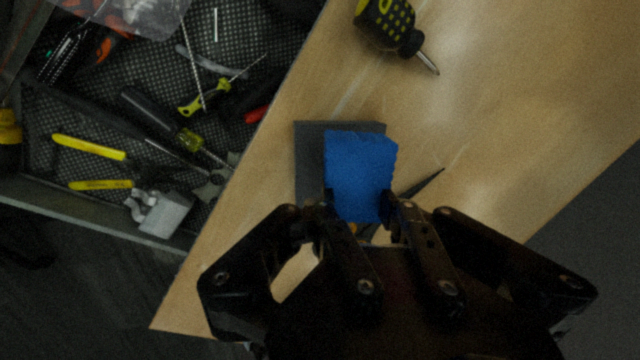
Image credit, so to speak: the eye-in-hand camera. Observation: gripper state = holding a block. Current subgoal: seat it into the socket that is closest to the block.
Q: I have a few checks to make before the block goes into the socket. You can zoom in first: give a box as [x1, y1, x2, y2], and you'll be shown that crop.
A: [260, 30, 460, 230]
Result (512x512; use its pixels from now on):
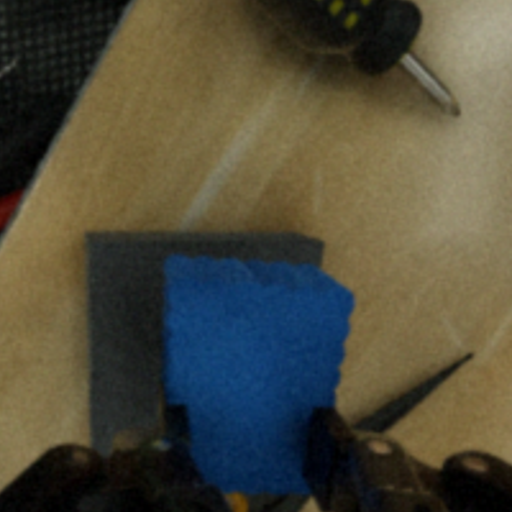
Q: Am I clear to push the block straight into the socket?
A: No. Swing the block's tail end 10 deg right, pivoting on its leading end. Move the block 6 mm right and 15 mm down in the image. Then push it straight in.
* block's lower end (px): (233, 356)
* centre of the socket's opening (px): (222, 364)
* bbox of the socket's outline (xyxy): [156, 276, 295, 445]
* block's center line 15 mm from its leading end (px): (241, 374)
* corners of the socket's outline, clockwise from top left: (161, 278), (295, 276), (274, 437), (156, 445)
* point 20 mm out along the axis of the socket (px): (240, 385)
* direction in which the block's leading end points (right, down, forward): [-0.01, -0.41, 0.91]
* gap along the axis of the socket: 29 mm
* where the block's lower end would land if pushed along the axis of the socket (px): (207, 328)
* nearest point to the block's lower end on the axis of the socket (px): (249, 397)
